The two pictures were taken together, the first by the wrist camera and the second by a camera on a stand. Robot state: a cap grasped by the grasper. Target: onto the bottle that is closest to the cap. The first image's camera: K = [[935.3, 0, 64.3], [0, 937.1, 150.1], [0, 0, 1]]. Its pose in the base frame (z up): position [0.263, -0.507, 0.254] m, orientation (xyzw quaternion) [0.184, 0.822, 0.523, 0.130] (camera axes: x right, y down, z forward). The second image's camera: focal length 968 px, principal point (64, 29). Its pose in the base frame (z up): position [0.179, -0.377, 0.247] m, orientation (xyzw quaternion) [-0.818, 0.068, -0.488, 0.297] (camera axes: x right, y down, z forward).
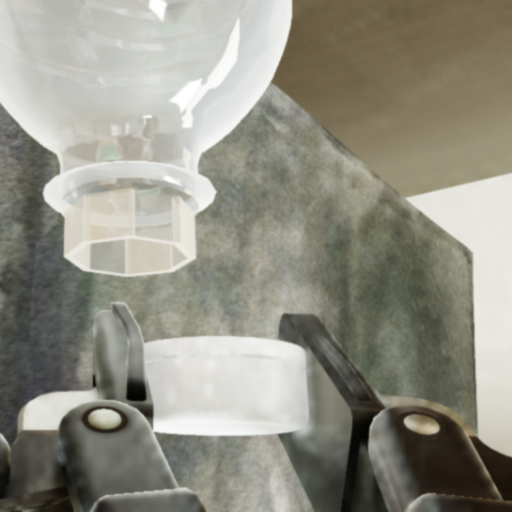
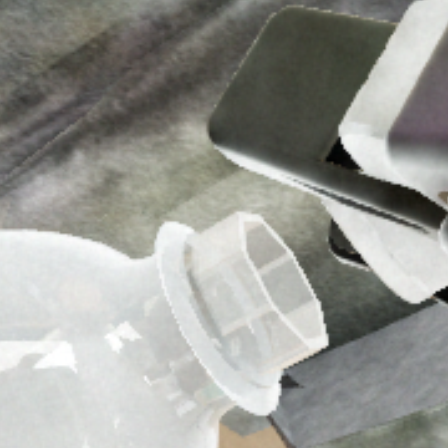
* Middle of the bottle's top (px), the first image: (130, 257)
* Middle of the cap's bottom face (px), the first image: (215, 351)
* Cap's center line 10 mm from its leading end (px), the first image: (218, 414)
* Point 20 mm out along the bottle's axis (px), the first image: (131, 371)
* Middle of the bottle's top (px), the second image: (282, 277)
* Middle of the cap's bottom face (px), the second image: (350, 205)
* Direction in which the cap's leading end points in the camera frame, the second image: [-0.75, 0.59, 0.30]
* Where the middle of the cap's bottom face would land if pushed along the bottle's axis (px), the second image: (241, 267)
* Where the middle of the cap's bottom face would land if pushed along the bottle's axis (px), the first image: (211, 251)
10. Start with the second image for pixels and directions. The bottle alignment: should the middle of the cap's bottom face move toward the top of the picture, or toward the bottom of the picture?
Down
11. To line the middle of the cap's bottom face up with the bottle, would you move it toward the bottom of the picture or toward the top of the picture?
Down
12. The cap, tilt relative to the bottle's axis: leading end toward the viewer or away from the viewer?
Toward
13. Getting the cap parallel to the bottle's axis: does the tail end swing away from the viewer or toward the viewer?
Toward
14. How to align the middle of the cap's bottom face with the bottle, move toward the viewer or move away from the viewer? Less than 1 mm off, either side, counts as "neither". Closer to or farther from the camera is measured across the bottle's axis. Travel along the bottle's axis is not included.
Away
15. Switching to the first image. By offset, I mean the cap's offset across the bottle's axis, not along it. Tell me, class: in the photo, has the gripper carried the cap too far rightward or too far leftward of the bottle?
It has carried it too far rightward.
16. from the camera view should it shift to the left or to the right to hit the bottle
to the left
